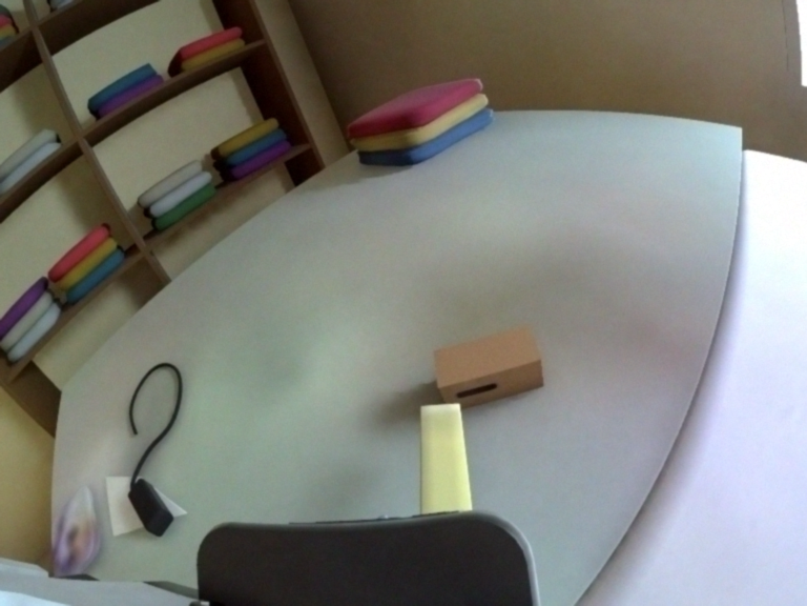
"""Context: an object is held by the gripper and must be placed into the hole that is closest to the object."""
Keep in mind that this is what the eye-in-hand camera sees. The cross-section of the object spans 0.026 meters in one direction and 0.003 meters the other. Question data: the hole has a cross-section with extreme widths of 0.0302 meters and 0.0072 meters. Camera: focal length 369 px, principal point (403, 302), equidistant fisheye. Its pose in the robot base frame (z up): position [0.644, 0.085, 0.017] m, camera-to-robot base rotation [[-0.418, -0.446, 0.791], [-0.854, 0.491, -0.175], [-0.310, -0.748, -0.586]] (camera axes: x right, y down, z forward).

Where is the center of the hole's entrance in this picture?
(476, 390)
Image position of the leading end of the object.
(439, 406)
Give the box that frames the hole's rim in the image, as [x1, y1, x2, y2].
[455, 382, 497, 398]
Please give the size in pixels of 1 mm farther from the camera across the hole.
0.8
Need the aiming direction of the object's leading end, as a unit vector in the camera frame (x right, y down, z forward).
[0.03, -0.44, 0.90]
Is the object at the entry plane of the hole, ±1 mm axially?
no
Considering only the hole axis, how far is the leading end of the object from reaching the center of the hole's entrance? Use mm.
19.2 mm
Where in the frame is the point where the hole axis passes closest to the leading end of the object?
(481, 412)
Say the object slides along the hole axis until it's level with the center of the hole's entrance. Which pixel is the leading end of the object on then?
(437, 384)
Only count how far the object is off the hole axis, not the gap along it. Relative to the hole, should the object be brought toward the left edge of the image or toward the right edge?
It should be brought toward the right edge.
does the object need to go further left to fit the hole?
no
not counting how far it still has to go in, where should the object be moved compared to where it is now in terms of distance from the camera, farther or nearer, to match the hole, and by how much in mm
farther, 15.4 mm
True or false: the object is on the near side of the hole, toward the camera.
True
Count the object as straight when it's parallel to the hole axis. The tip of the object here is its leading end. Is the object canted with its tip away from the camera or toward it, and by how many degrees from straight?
Tip away from the camera, 12.0°
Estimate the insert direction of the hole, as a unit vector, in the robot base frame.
[0.91, -0.41, 0.00]
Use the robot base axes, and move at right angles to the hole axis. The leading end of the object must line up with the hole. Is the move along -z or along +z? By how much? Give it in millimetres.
-z, 18.1 mm
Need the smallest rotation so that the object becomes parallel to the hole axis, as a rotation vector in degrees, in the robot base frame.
[-5, -11, 0]
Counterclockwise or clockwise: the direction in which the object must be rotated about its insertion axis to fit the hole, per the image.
counterclockwise
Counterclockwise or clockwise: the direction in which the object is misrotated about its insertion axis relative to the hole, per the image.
clockwise
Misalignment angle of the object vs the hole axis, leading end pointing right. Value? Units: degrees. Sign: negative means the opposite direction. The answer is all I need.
1.3
